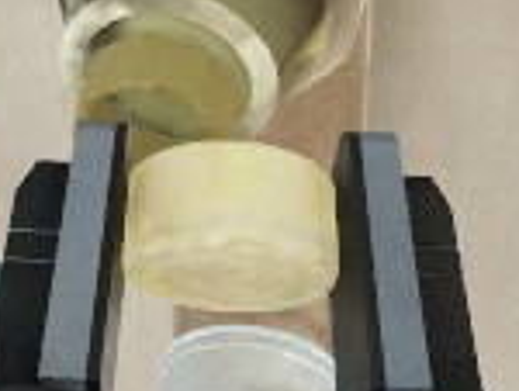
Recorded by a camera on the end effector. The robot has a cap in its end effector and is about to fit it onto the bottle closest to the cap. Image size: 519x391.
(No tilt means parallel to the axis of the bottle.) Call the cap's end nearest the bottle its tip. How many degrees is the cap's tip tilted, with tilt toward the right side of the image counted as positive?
-10.9°
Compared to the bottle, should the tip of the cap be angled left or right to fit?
Right.
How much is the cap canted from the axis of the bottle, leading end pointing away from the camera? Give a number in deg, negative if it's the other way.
-11.9
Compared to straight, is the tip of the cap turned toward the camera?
Yes
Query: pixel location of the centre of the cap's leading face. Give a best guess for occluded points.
(229, 186)
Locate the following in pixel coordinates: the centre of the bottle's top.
(149, 139)
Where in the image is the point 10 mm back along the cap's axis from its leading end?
(227, 251)
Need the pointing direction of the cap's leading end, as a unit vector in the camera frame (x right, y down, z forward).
[0.04, -0.87, 0.49]
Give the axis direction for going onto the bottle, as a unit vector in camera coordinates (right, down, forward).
[0.18, -0.72, 0.67]
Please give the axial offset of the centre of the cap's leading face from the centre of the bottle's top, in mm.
7 mm
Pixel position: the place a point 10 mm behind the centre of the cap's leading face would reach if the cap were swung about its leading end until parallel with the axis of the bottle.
(216, 241)
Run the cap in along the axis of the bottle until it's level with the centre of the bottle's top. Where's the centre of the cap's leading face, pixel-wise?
(238, 151)
